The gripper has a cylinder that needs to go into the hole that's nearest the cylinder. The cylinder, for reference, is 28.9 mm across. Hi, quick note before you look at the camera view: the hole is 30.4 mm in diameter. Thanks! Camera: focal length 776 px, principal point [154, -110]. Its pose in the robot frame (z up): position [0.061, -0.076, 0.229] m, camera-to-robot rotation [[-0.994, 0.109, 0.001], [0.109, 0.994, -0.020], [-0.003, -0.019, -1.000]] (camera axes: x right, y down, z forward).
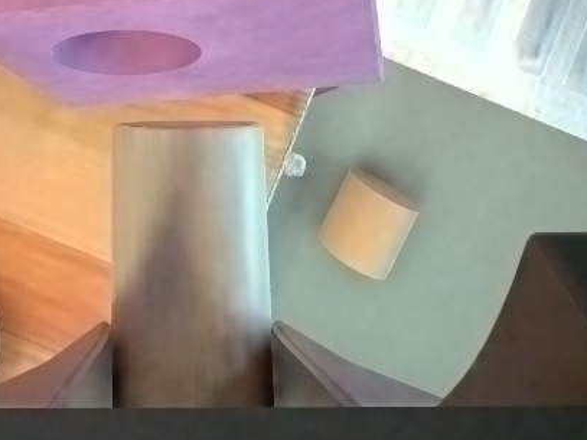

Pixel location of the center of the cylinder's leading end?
[187, 122]
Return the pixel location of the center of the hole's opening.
[126, 54]
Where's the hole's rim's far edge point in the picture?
[128, 75]
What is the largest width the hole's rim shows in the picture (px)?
151 px
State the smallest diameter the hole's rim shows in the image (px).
45 px
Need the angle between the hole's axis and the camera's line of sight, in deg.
73°
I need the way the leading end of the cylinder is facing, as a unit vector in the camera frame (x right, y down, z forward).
[-0.01, -0.97, 0.25]
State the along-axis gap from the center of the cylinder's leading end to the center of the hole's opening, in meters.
0.0139 m
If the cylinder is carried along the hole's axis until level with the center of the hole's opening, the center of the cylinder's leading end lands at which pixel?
[184, 52]
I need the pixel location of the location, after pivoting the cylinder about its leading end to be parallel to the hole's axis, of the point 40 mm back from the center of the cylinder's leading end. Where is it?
[194, 367]
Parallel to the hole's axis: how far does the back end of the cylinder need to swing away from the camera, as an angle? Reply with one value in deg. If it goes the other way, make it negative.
-14
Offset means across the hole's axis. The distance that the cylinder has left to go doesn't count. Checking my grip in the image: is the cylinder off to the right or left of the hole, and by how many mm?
Right, 11.8 mm
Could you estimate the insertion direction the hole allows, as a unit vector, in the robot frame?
[-0.08, -0.88, -0.47]
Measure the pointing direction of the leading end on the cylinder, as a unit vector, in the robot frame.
[-0.09, -0.97, -0.23]
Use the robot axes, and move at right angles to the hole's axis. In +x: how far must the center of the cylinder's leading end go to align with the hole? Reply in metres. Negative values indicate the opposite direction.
0.0118
